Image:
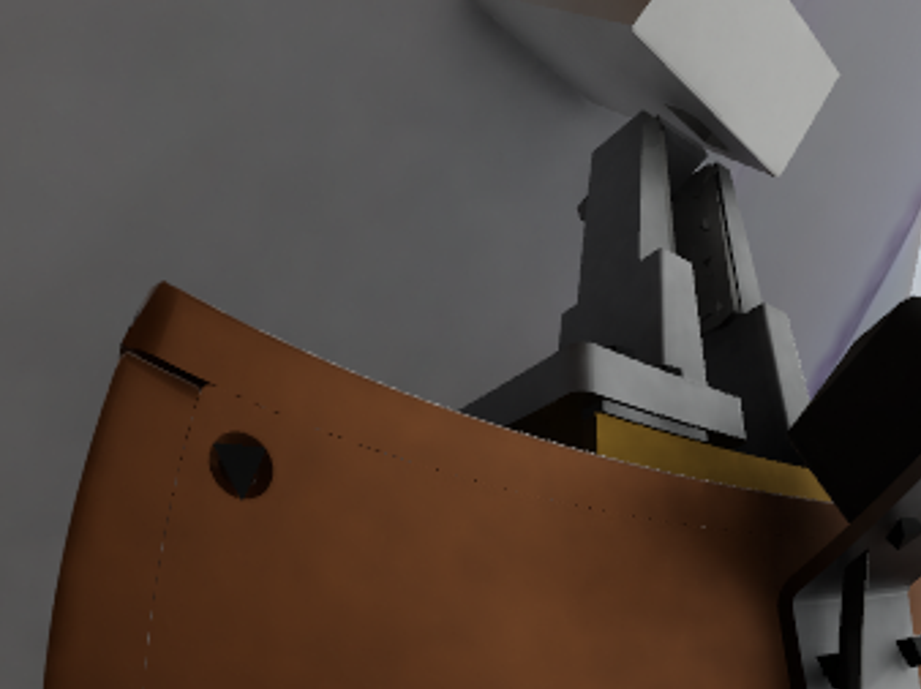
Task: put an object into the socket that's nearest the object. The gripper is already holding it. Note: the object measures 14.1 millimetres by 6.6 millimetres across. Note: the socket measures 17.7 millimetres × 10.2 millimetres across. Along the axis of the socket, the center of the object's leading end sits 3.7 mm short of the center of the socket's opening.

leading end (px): [684, 137]
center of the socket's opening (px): [699, 129]
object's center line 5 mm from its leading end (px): [669, 154]
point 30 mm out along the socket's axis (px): [625, 244]
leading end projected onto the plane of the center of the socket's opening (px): [693, 123]
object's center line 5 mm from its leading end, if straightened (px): [672, 156]

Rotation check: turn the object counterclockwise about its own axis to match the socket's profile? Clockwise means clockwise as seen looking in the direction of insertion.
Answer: no

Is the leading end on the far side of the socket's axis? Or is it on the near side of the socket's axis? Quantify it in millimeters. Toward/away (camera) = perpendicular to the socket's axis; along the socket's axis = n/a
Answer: Hard to tell from this view: probably between 7.0 mm to the near side and 6.0 mm to the far side. A closer look or another angle would help.

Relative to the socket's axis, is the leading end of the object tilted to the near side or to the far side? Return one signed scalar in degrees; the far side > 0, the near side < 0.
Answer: -21

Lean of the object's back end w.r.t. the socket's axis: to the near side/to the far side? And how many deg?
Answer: far side, 21°

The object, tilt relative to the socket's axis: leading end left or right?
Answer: right
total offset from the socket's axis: 2.5 mm
